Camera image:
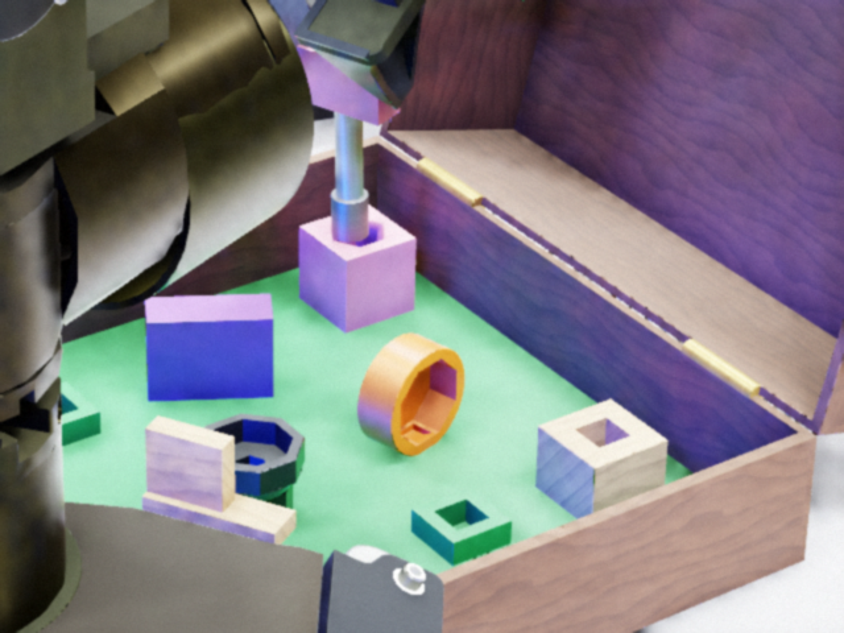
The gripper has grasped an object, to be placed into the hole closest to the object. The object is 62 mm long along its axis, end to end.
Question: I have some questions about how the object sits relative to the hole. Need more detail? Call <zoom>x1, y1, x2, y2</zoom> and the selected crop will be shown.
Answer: <zoom>250, 100, 440, 290</zoom>
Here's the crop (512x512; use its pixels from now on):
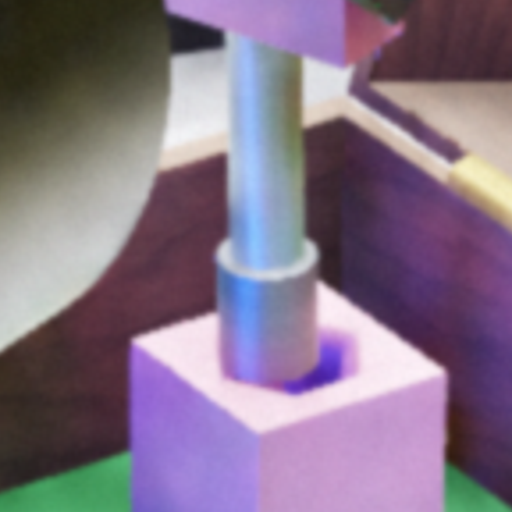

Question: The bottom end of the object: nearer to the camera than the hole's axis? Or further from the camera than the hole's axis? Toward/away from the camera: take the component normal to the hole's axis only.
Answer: Nearer

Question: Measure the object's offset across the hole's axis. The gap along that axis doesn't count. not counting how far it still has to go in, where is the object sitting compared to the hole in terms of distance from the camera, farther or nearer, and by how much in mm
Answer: nearer, 3.1 mm

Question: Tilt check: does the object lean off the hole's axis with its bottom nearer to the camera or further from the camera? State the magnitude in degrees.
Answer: Further, 1°

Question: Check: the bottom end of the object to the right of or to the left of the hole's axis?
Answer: Left

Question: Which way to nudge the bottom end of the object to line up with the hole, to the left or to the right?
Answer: Right

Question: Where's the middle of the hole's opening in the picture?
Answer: (288, 354)

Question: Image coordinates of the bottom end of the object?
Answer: (268, 359)

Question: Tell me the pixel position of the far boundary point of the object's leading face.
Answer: (268, 334)

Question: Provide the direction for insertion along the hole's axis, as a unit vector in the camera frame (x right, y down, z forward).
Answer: [-0.02, 0.86, 0.51]

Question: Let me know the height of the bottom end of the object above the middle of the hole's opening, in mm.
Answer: 1.0 mm

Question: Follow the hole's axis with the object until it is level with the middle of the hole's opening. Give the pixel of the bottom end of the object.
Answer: (268, 368)

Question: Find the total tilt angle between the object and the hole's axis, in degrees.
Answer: 2°
